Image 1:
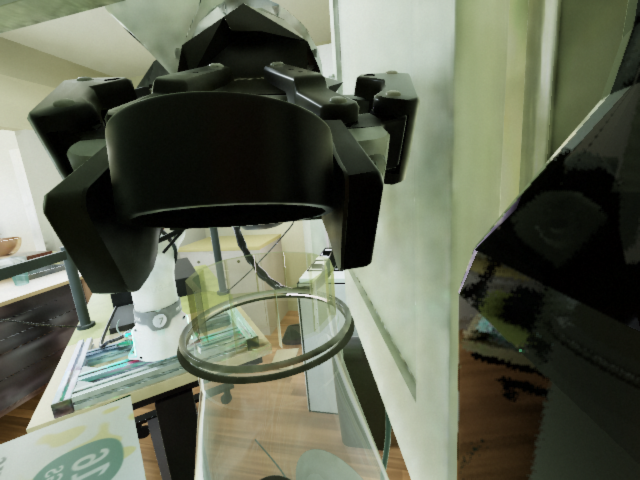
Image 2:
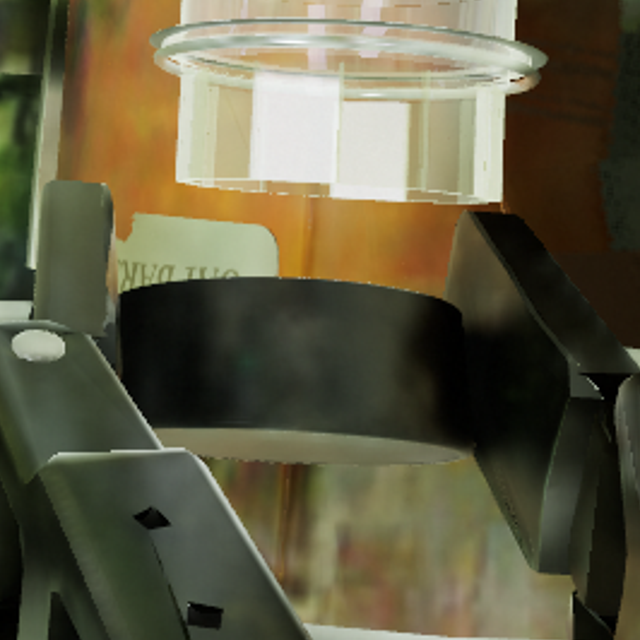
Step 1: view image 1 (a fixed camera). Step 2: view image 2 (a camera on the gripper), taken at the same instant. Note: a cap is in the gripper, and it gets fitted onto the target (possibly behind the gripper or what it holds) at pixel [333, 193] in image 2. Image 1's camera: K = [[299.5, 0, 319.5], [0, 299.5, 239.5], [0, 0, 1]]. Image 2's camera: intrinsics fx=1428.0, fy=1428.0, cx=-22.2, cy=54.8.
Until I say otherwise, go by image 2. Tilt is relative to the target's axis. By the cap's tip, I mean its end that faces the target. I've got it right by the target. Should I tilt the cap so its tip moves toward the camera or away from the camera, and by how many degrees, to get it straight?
Tip toward the camera, 11°

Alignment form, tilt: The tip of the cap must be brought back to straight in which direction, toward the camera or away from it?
The tip must be brought back 11° toward the camera.

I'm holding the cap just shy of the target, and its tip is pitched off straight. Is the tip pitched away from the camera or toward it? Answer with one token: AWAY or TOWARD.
AWAY

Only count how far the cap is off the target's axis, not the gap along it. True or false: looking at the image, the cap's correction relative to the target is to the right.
True

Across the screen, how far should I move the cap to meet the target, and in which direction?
5 mm to the right

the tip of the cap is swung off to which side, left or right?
left

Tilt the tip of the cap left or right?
Right

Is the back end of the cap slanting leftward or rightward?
It slants rightward.

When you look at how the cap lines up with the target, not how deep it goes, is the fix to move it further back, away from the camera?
No

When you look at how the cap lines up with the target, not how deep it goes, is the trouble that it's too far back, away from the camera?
Yes

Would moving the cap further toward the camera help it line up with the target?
Yes
